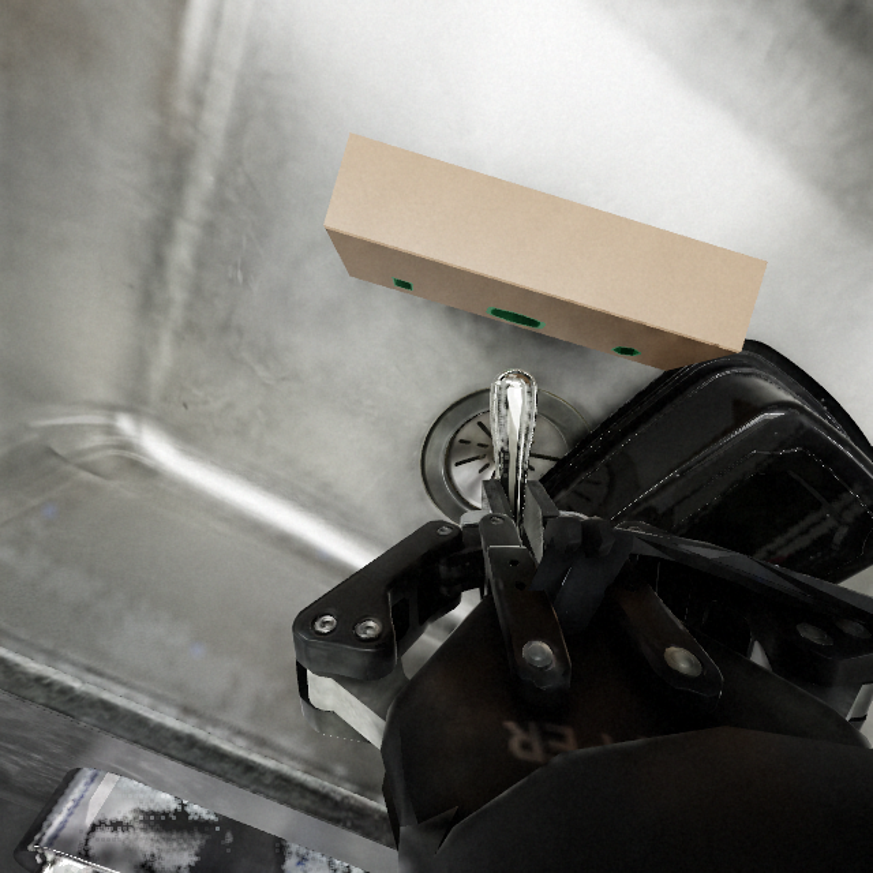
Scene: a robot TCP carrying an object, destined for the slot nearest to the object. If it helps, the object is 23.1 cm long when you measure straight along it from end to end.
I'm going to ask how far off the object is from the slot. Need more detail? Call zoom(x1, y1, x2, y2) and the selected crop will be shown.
zoom(320, 230, 650, 560)
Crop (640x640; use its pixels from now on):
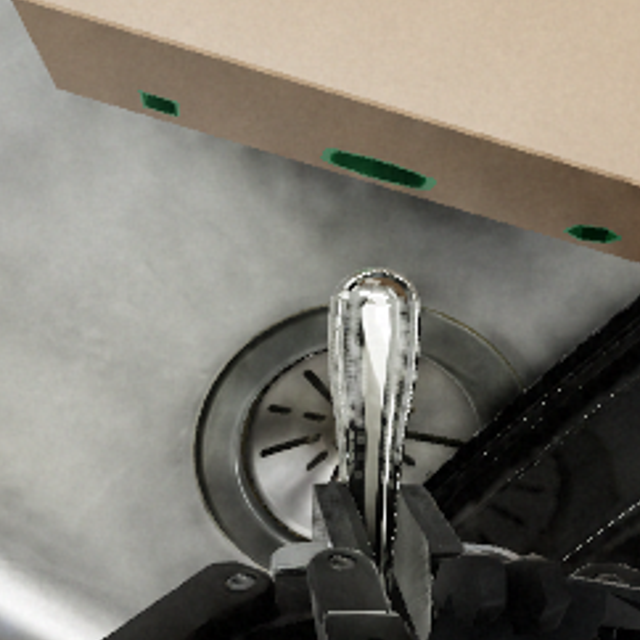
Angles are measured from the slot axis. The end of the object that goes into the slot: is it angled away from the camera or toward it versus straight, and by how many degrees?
Toward the camera, 8°
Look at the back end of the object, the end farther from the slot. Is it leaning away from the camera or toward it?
Away
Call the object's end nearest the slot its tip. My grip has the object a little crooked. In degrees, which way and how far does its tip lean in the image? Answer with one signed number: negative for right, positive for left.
15°
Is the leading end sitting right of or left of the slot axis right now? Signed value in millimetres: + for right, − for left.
+5.6
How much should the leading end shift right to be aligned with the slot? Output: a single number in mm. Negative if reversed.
-5.6
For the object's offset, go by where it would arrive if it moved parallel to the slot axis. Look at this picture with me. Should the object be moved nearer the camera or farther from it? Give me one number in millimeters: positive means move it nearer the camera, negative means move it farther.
+4.1 mm
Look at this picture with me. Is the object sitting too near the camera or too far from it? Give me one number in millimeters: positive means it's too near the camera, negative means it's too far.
-4.1 mm
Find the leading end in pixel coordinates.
(375, 266)
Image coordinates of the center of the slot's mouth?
(377, 169)
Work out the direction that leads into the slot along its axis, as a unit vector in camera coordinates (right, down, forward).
[0.28, -0.96, -0.01]
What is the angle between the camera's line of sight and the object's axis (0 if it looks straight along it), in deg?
86°
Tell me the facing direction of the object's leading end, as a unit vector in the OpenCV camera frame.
[0.01, -0.99, -0.11]
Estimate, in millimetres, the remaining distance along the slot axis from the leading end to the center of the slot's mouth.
20.0 mm
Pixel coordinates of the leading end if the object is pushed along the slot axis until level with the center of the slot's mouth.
(400, 182)
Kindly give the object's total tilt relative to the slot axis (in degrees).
17°
